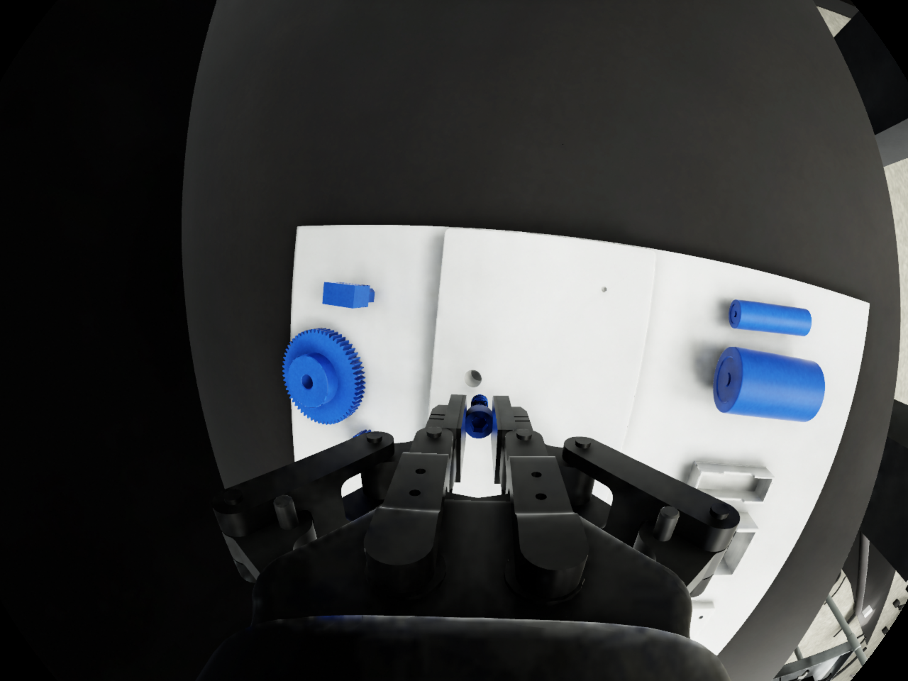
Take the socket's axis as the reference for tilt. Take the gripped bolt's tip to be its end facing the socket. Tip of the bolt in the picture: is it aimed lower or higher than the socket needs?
higher
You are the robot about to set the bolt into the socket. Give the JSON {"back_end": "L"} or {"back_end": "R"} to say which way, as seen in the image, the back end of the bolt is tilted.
{"back_end": "R"}
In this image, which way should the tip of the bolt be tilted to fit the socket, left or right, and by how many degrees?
Right, 12.9 degrees
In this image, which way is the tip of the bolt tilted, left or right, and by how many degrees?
Left, 12.9 degrees
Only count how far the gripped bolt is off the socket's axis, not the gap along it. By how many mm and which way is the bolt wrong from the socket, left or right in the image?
6 mm right
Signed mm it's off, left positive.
-6 mm
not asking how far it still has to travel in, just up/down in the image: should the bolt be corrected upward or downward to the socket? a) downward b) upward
b
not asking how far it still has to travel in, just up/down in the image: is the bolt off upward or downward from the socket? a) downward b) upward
a
